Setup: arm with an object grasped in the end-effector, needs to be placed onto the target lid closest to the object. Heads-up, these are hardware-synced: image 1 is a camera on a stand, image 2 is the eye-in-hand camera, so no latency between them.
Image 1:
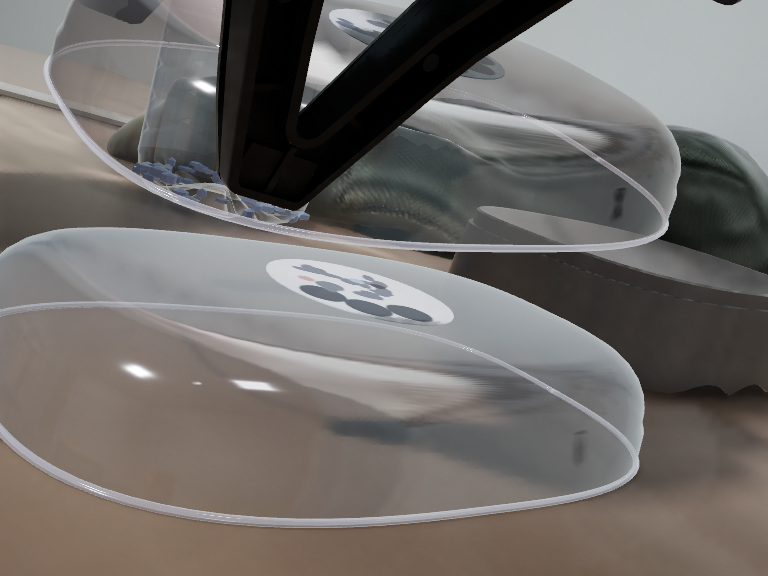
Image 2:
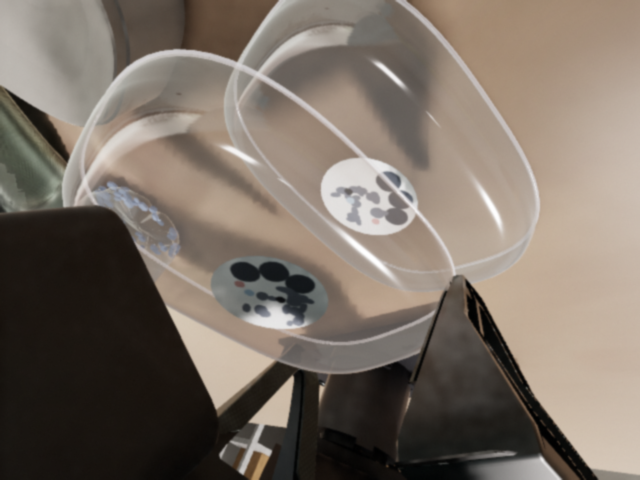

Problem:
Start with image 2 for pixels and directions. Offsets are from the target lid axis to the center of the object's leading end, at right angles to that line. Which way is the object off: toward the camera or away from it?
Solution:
Away from the camera, 13.5 mm.
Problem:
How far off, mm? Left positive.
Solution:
20.9 mm
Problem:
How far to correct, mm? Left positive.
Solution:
-20.9 mm
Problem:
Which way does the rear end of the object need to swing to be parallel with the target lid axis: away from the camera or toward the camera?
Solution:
Away
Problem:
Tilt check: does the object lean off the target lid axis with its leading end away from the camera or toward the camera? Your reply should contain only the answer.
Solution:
Away
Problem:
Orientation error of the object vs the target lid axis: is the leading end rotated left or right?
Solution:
Left
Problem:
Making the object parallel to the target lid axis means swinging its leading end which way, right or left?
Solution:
Right
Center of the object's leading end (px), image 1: [385, 141]
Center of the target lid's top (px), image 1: [359, 289]
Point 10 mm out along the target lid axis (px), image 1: [373, 240]
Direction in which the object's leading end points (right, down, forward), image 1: [-0.30, 0.84, 0.45]
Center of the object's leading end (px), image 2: [282, 247]
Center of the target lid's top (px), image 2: [367, 200]
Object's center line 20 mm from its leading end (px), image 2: [270, 291]
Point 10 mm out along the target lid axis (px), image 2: [359, 218]
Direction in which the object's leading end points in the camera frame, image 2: [0.11, -0.69, 0.71]
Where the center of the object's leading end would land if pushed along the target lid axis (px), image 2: [309, 199]
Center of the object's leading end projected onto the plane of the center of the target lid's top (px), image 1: [352, 262]
